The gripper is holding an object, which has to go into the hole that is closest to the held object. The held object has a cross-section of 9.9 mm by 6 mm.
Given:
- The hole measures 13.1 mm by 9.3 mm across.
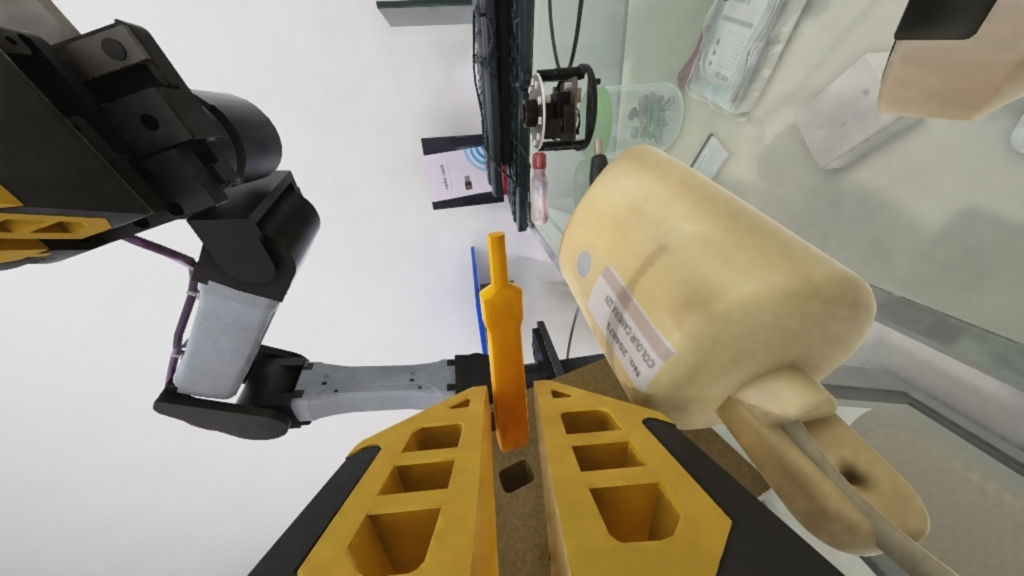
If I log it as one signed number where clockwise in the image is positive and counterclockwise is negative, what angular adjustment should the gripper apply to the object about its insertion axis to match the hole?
-7°
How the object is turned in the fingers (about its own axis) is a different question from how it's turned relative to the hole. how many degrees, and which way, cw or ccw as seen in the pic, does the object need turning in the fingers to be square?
14° cw
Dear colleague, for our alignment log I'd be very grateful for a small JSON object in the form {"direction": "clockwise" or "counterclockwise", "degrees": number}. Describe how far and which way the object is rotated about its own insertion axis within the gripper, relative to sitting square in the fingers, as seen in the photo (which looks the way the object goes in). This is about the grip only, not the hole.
{"direction": "counterclockwise", "degrees": 14}
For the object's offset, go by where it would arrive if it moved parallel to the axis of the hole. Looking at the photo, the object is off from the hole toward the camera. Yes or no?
Yes
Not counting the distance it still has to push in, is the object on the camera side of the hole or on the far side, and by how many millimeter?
On the camera side, 6.4 mm.
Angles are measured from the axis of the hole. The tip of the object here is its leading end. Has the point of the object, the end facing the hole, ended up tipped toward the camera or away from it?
Toward the camera
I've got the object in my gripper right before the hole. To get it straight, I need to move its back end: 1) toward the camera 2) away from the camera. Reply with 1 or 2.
1
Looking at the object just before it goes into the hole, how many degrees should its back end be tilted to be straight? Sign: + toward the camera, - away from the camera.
+3°
